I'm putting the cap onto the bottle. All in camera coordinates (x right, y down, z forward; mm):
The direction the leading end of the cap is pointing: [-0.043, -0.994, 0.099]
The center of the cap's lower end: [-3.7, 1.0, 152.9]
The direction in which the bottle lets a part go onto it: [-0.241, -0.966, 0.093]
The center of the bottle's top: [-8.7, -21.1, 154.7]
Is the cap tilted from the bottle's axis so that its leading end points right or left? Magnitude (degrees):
right, 12°
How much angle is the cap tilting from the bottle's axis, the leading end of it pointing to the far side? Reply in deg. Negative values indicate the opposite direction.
0
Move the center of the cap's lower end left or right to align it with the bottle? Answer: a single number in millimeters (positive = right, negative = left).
0
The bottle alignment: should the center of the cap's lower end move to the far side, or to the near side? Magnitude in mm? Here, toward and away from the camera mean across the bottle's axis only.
0 mm
